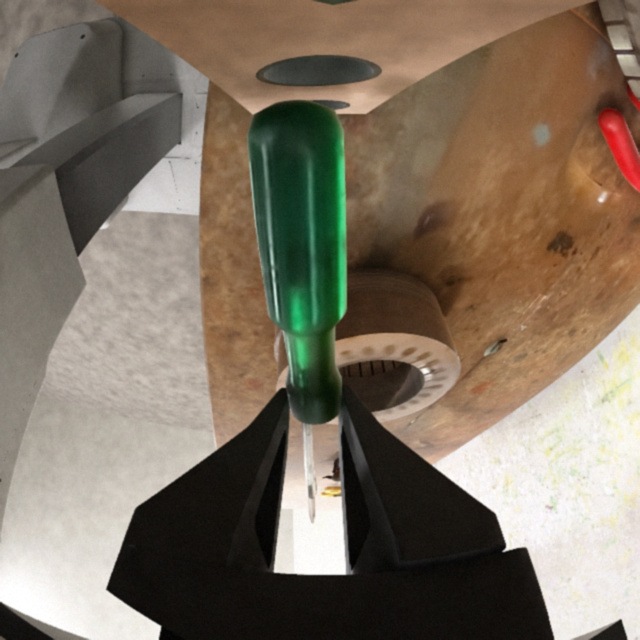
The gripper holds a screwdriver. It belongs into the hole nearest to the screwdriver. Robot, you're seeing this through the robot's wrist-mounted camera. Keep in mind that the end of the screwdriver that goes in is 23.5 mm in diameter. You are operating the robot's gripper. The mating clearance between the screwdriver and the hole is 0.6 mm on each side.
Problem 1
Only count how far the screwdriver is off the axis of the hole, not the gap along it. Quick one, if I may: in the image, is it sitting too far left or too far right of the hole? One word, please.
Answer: left
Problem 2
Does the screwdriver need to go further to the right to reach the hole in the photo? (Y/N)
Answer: Y
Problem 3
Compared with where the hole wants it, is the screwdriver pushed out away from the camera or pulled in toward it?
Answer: Pushed out
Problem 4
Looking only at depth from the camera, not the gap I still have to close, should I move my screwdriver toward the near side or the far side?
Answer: Toward the near side.
